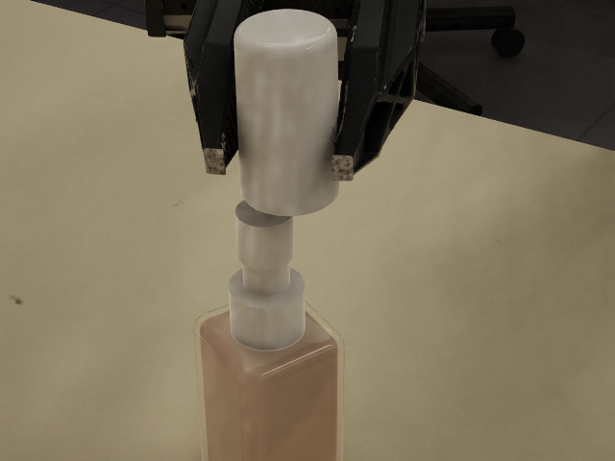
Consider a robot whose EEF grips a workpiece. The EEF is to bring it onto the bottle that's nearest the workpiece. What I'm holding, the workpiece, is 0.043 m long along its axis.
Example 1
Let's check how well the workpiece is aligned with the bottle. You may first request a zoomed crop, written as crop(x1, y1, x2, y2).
crop(30, 0, 400, 370)
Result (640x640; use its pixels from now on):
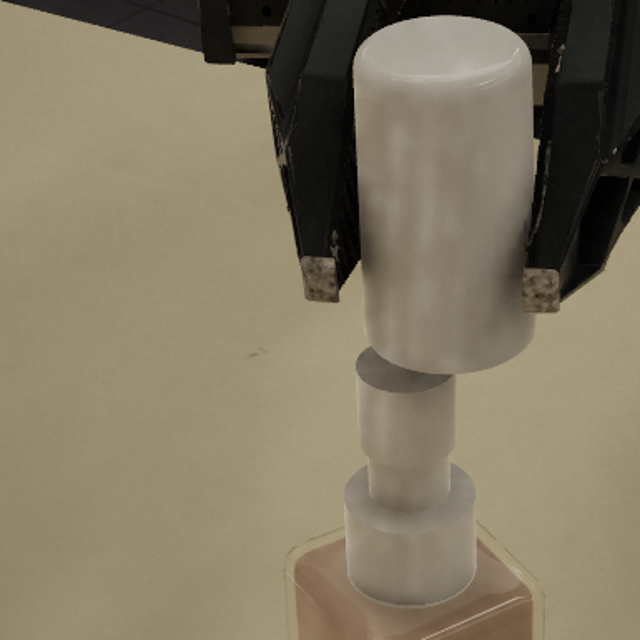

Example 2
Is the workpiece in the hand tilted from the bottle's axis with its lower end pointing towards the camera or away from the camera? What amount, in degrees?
0.4 degrees towards

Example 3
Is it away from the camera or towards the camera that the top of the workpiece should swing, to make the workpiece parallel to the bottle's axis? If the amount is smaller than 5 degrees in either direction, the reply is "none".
none

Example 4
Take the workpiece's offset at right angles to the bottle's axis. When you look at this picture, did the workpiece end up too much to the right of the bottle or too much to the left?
right

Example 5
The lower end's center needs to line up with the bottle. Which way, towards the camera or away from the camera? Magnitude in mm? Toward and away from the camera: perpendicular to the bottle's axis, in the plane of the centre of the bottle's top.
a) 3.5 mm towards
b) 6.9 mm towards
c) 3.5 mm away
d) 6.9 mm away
c

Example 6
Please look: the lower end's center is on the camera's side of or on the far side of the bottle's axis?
Camera's side

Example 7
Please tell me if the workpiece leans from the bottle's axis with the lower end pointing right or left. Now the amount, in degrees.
0.8 degrees right
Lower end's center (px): (450, 327)
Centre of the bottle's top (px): (405, 359)
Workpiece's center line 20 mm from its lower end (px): (446, 201)
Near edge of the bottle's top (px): (406, 388)
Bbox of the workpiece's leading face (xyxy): [364, 282, 537, 375]
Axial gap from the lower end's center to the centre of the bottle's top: 7.5 mm
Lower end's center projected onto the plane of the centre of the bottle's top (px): (451, 372)
